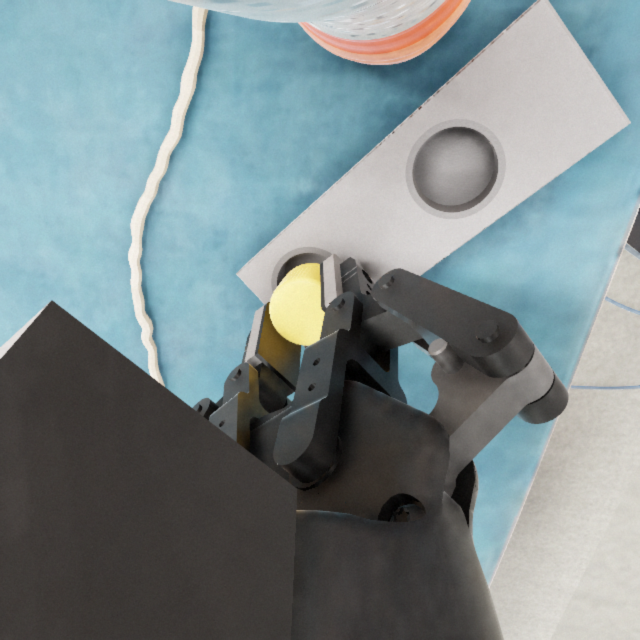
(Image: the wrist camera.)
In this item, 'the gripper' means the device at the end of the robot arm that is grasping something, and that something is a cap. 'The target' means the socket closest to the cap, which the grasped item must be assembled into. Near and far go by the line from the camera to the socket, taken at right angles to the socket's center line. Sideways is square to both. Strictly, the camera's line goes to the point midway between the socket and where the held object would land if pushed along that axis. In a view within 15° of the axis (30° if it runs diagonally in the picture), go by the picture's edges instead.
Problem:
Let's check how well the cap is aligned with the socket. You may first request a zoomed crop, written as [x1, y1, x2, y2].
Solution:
[230, 210, 380, 360]
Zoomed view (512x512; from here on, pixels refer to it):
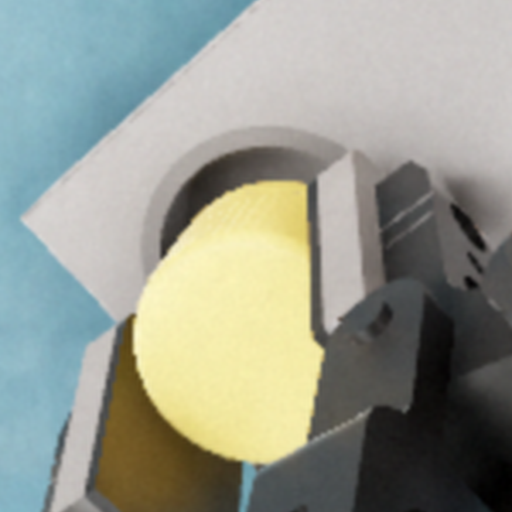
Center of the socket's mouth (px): [276, 262]
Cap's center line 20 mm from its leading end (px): [252, 351]
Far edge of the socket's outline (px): [223, 354]
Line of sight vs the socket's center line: 25 deg
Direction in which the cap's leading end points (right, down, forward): [0.17, -0.36, 0.92]
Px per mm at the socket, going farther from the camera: 7.3
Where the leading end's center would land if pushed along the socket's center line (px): [290, 287]
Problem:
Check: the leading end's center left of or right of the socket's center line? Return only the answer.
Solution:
Right
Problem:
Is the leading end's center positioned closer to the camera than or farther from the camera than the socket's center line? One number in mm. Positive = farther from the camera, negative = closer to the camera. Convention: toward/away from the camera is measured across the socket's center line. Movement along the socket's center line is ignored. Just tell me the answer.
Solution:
2.0
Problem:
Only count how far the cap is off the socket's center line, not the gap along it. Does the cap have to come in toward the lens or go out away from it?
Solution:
in
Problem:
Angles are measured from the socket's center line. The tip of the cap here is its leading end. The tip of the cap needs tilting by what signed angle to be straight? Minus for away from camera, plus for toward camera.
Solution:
+4°
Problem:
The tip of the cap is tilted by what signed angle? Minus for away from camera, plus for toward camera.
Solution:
-4°
